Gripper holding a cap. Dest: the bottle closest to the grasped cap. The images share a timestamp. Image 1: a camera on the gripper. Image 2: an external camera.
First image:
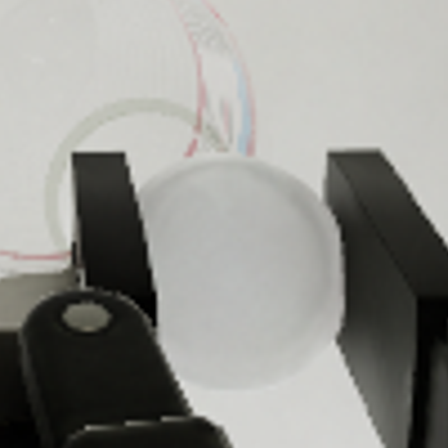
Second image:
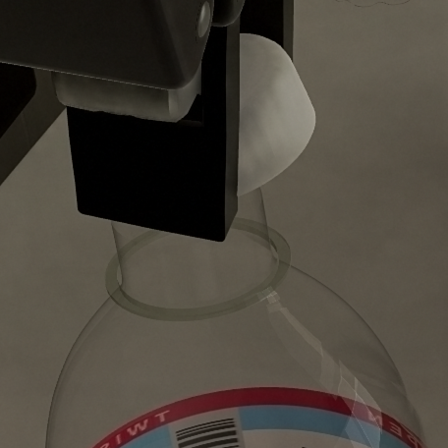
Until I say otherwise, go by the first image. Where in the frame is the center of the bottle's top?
(162, 217)
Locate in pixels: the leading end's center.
(221, 265)
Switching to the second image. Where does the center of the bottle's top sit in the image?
(185, 204)
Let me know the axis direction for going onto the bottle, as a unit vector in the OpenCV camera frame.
[0.22, 0.88, 0.42]
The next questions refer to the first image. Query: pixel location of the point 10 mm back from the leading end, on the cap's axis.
(234, 274)
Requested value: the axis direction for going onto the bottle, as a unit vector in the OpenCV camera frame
[-0.14, -0.05, 0.99]
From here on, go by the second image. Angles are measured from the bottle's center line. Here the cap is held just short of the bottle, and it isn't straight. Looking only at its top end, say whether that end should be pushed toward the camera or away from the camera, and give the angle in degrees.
Away from the camera, 3°
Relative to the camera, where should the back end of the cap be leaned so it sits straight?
Away from the camera
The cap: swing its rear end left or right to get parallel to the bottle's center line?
Right
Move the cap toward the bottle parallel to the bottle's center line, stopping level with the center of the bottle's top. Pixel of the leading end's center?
(229, 184)
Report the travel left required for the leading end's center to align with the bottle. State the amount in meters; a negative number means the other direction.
0.007
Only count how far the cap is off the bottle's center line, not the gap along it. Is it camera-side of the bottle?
No.
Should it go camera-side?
Yes.
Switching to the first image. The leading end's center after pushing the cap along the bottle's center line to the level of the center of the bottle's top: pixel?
(207, 251)
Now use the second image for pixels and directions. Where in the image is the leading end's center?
(223, 149)
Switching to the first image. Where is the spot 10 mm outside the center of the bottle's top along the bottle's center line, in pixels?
(183, 238)
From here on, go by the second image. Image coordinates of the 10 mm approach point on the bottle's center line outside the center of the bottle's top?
(174, 145)
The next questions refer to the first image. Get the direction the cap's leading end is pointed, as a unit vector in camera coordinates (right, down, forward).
[-0.01, 0.13, 0.99]
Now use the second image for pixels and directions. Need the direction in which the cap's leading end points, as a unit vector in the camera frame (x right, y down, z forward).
[0.43, 0.80, 0.42]
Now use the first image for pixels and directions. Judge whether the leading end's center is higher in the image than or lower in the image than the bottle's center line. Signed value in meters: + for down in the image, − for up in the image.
0.005
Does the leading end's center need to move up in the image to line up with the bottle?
Yes
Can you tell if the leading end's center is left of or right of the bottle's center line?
Right
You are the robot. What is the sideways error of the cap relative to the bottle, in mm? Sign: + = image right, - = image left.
+6 mm
